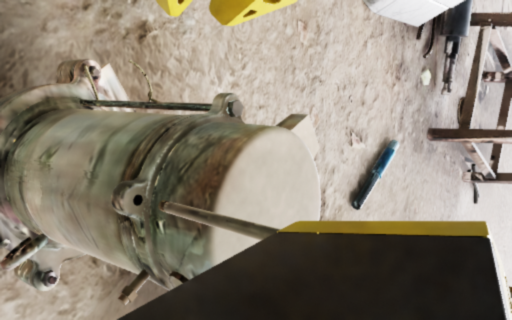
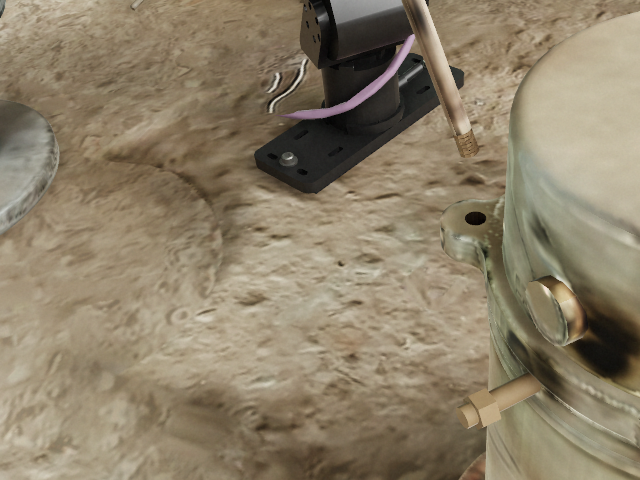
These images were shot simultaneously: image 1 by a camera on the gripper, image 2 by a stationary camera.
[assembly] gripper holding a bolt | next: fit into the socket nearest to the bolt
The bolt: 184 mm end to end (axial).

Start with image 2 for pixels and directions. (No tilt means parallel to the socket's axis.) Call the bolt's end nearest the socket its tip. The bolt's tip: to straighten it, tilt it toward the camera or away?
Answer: Away, by 6°.

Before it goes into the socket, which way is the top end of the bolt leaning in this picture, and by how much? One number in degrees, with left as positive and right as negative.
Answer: 18°

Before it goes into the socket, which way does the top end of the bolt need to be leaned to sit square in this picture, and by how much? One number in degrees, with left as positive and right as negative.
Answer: -18°

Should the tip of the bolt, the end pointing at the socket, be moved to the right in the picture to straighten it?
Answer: No

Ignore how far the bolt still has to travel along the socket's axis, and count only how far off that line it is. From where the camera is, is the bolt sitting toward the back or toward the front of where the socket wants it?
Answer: back

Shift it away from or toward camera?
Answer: Toward

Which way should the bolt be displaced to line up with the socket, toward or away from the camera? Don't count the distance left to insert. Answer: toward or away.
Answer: toward

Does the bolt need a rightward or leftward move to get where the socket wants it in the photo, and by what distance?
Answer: Rightward, 1.6 mm
